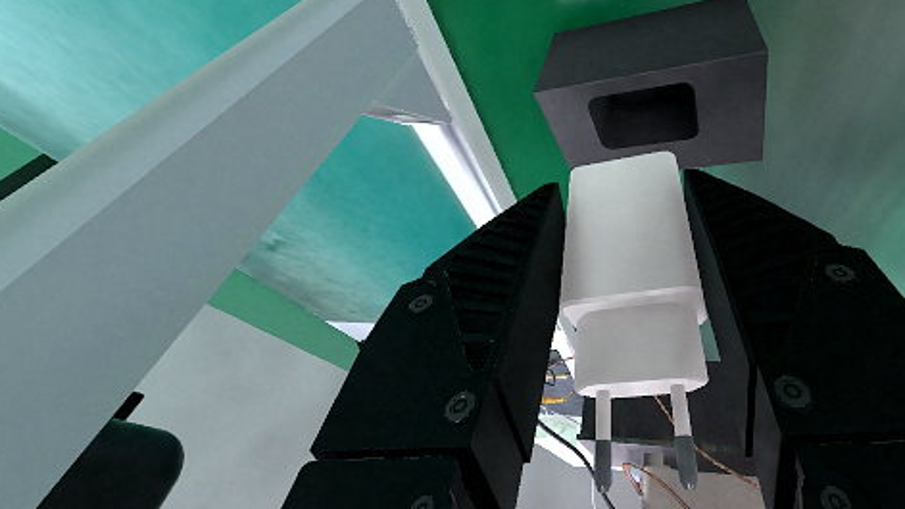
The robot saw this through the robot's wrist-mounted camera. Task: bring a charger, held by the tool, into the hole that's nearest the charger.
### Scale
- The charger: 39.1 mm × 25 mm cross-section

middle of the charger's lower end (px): (626, 179)
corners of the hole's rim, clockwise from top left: (584, 99), (693, 80), (700, 137), (603, 150)
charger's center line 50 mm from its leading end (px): (634, 308)
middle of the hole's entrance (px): (644, 119)
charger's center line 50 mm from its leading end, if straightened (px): (619, 310)
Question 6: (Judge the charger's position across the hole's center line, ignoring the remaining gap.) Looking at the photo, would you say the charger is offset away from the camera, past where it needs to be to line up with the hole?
Yes
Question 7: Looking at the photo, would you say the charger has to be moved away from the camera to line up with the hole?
No
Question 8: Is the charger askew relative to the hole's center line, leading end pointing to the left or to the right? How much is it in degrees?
left, 5°
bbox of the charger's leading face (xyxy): [567, 146, 681, 207]
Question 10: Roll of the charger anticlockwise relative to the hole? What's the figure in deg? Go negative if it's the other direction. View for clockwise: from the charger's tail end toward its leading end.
0
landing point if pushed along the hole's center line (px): (629, 124)
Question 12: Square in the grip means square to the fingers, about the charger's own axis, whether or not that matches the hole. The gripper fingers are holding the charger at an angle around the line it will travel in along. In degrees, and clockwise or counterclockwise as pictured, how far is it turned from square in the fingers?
7 degrees, counterclockwise
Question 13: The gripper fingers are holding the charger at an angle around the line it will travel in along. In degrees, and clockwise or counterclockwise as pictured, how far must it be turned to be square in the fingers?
7 degrees, clockwise
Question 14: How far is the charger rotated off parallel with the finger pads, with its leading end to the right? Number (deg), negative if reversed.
0
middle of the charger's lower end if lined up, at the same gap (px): (643, 174)
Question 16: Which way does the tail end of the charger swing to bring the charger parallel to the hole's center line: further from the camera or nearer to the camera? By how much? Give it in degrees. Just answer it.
further, 1°
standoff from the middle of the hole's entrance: 32.4 mm
